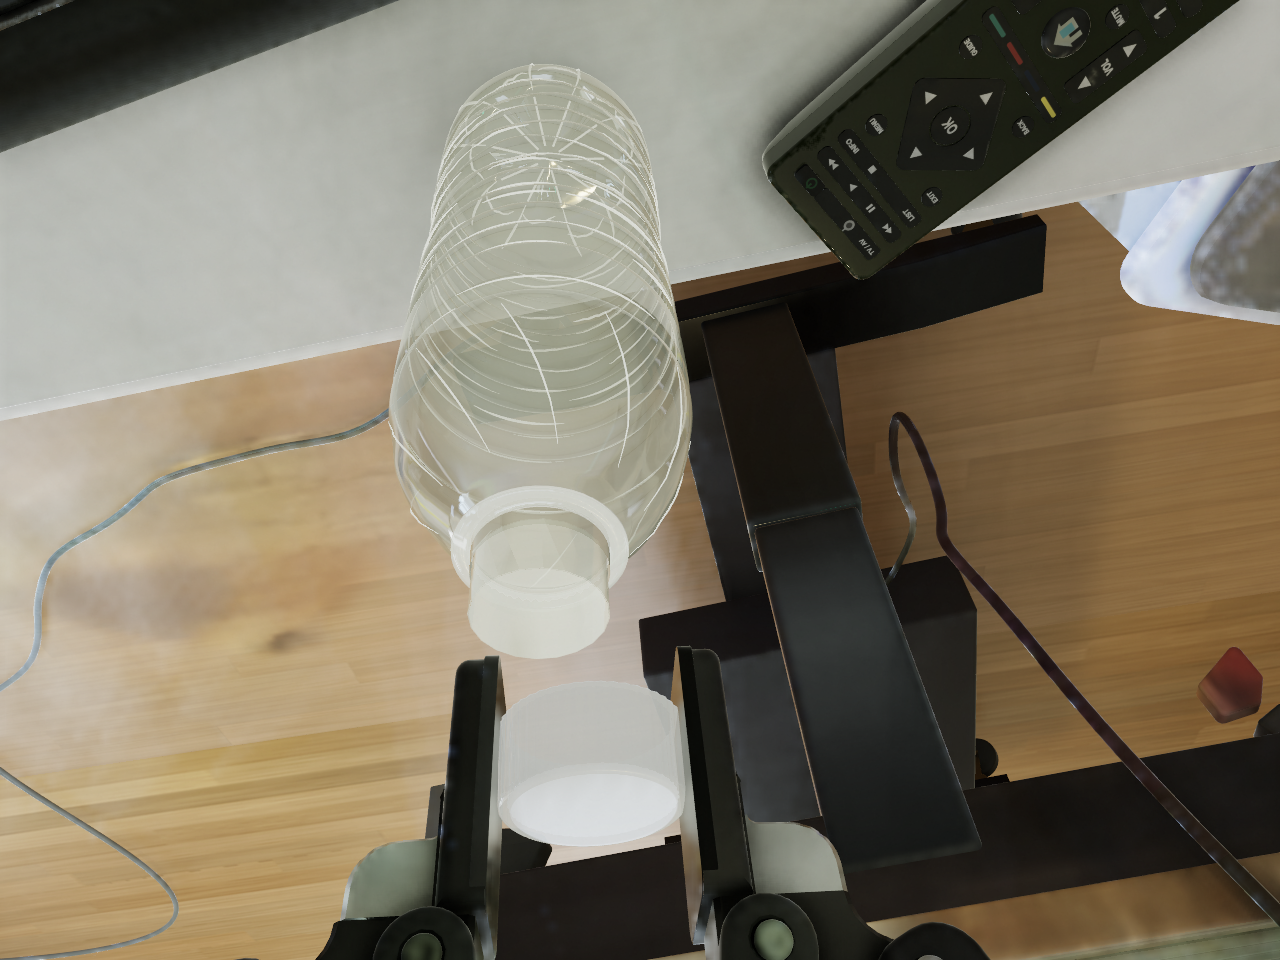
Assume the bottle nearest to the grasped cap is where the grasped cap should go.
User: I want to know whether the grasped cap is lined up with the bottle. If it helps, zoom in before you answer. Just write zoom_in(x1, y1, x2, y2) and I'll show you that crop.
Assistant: zoom_in(400, 520, 810, 930)
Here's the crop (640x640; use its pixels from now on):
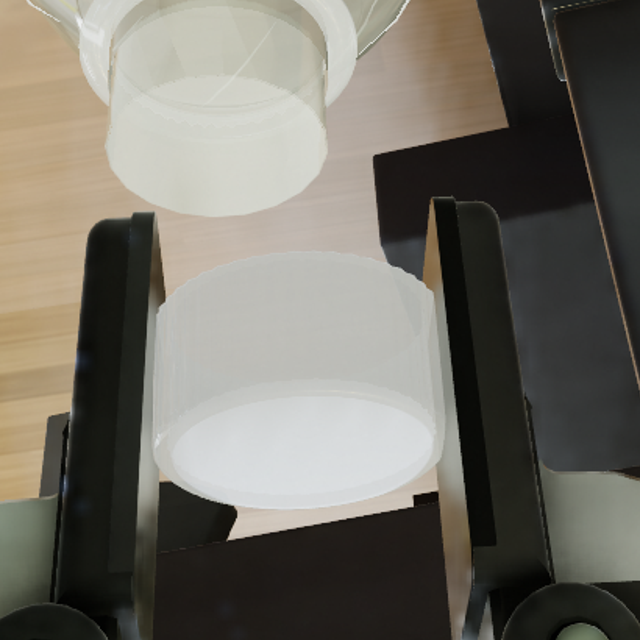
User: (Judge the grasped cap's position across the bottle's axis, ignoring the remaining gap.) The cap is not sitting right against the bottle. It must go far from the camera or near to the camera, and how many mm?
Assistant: Near to the camera, by 5 mm.
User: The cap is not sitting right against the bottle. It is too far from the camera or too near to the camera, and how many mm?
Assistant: Too far from the camera, by 5 mm.
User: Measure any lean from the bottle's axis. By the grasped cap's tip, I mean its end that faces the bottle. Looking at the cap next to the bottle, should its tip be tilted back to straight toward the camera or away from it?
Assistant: Its tip should be tilted back away from the camera.
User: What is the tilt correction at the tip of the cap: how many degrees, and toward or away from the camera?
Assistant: 4.8° away from the camera
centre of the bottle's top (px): (217, 149)
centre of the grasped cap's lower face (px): (298, 325)
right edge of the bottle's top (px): (328, 147)
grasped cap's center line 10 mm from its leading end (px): (301, 419)
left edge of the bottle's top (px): (104, 151)
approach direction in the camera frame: [-0.07, -0.67, 0.74]
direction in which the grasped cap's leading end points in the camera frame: [-0.07, -0.73, 0.68]
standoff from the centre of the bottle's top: 19 mm
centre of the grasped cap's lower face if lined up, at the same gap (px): (214, 299)
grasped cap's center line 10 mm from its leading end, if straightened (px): (301, 415)
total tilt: 4.8°
